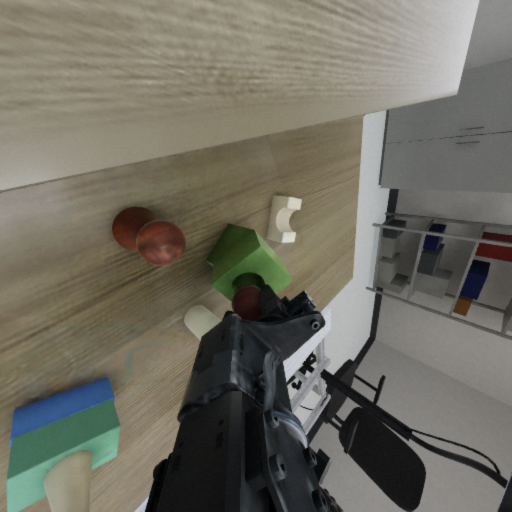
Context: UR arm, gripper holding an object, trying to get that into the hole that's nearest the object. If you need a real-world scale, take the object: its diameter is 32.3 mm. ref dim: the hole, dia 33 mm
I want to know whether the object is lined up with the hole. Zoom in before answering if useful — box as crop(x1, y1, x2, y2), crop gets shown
crop(200, 240, 300, 340)
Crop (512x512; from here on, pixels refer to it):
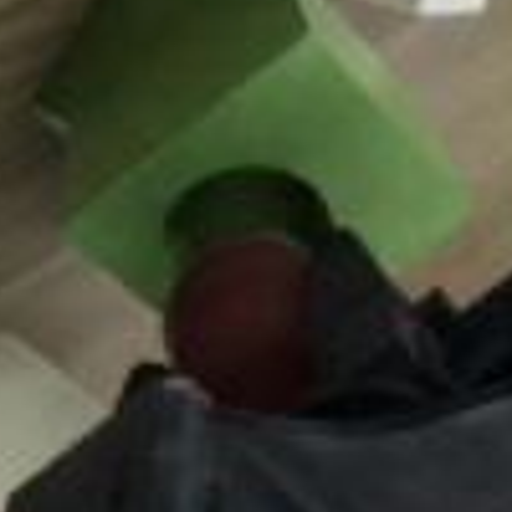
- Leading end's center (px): (239, 278)
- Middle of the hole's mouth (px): (247, 239)
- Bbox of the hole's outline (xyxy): [160, 165, 333, 308]
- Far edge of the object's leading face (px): (245, 327)
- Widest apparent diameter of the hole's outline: 175 px
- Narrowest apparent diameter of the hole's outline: 142 px
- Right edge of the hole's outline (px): (333, 226)
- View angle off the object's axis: 44.4°
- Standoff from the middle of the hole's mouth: 7 mm
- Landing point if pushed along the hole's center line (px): (235, 254)

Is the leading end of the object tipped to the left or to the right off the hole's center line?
Left

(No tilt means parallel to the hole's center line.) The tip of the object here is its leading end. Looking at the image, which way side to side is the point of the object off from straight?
Left

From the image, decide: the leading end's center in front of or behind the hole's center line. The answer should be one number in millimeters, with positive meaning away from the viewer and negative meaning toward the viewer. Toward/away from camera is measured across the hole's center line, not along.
3

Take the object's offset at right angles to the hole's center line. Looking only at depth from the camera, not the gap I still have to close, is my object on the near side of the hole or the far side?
It's on the far side.

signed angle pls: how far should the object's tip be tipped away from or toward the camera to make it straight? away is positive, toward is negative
+6.0°

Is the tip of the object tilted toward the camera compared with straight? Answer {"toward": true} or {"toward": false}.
{"toward": true}
